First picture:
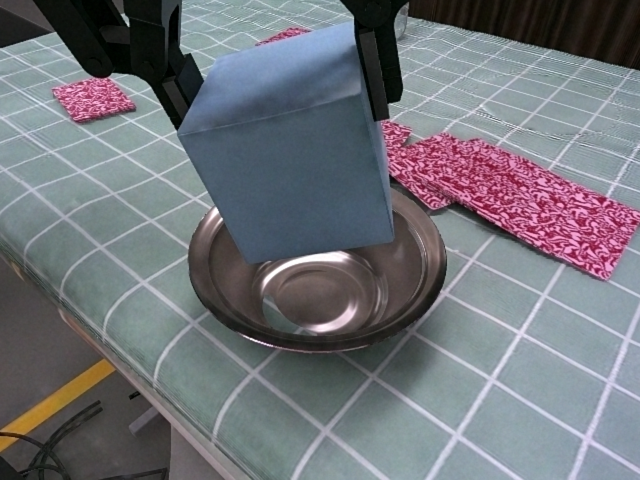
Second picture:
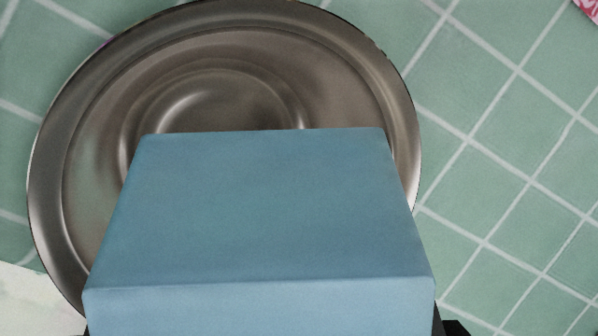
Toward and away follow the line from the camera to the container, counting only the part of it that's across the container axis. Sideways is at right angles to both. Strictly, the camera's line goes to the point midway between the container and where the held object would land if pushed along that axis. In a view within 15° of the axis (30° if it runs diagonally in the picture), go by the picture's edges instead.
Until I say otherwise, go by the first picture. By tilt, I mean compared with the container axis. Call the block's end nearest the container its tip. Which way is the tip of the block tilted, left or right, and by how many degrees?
Right, 16 degrees

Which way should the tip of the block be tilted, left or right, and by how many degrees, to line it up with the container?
Left, 16 degrees

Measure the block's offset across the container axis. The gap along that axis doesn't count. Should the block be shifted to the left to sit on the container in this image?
Yes

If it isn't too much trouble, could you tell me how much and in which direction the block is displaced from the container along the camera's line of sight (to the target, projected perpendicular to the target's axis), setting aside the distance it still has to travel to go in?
1 mm away from the camera
